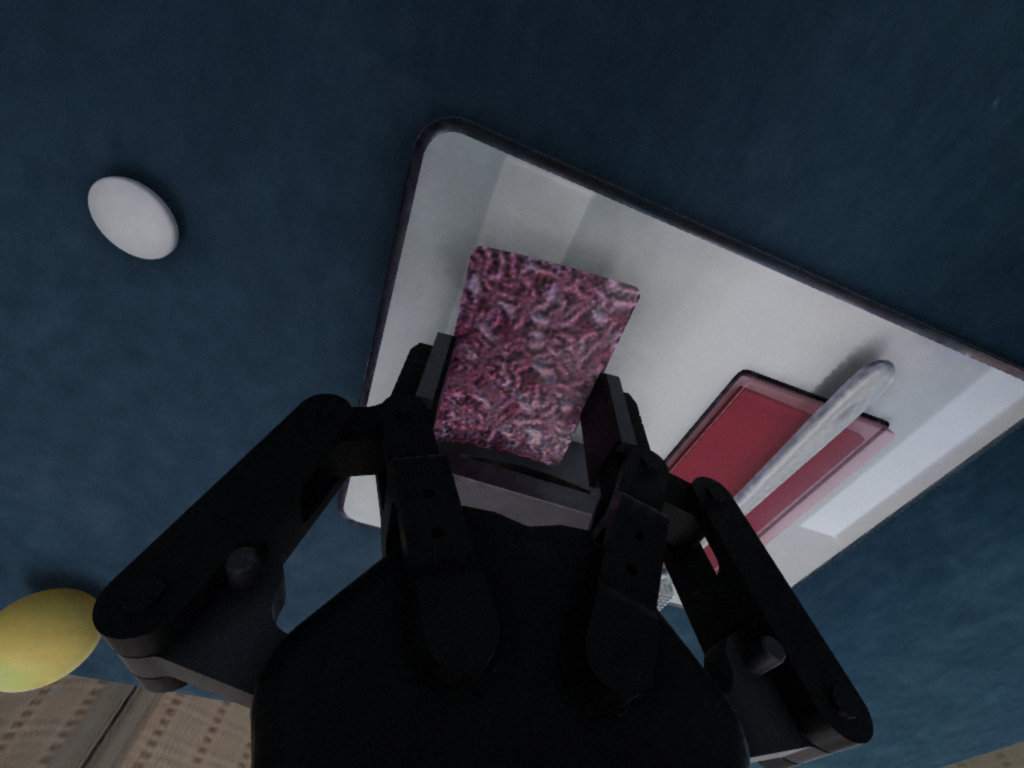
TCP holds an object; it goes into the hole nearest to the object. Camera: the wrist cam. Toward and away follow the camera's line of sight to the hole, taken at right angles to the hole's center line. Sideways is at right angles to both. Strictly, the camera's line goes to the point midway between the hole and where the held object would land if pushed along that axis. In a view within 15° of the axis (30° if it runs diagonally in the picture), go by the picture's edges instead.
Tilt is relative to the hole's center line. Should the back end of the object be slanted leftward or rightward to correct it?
It should be slanted rightward.
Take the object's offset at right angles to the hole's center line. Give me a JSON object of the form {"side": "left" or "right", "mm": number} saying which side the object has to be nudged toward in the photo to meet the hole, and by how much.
{"side": "right", "mm": 17.1}
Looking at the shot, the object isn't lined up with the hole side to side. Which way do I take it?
Right
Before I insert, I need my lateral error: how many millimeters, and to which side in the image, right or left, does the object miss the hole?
17.1 mm, left
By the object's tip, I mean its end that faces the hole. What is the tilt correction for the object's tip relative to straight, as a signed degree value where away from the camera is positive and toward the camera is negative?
-4°
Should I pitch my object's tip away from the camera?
No.
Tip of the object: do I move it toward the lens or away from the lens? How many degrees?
Toward the lens, 4°
